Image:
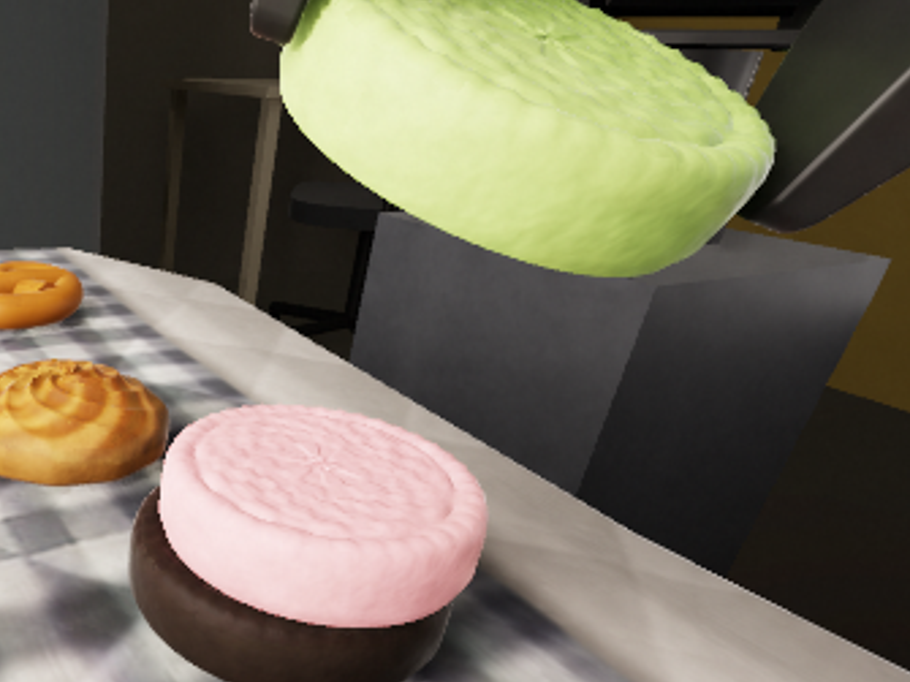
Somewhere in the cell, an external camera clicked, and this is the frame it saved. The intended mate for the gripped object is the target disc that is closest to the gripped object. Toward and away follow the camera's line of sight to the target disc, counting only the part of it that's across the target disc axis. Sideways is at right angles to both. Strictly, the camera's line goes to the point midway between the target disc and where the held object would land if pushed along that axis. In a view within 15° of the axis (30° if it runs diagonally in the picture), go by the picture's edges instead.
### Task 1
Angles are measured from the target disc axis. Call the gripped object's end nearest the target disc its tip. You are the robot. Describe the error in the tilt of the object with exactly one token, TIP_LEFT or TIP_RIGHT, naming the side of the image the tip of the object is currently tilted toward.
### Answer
TIP_LEFT
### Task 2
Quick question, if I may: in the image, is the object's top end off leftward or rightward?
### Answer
It is off 19° rightward.
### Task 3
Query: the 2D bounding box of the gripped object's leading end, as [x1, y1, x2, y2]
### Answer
[274, 45, 686, 282]
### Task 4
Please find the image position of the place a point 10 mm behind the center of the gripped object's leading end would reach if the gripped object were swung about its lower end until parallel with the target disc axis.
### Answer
[504, 27]
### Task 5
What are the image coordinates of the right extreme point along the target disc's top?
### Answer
[490, 497]
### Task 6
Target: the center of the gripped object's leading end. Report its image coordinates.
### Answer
[475, 145]
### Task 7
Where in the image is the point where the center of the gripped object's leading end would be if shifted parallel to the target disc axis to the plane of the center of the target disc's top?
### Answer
[390, 484]
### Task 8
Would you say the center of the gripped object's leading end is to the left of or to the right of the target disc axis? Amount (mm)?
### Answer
Right, 8.4 mm
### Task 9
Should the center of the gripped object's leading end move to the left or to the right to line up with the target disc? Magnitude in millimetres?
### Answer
Left, 8.4 mm
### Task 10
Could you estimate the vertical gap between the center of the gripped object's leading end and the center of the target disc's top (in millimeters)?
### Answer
38.3 mm
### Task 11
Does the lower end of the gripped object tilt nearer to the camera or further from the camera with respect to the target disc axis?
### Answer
Further
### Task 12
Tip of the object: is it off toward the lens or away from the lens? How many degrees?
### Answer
Away from the lens, 16°
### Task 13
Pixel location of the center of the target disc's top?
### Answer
[321, 462]
